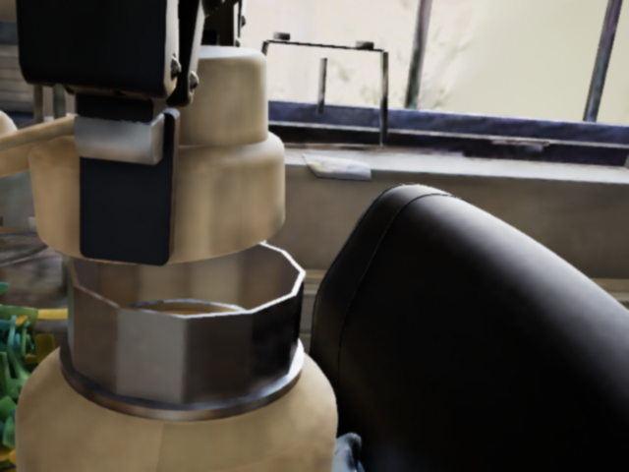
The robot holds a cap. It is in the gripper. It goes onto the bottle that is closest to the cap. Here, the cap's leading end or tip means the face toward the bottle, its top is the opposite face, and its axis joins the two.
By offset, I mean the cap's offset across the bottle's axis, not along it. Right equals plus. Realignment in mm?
7.2 mm

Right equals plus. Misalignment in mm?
-7.2 mm

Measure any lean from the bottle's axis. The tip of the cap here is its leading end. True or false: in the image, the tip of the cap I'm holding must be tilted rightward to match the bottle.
False

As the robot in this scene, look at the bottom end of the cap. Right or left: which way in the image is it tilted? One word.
right

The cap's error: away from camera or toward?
Away from the camera.

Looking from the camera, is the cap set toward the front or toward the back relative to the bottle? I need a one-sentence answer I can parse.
It is set toward the back.
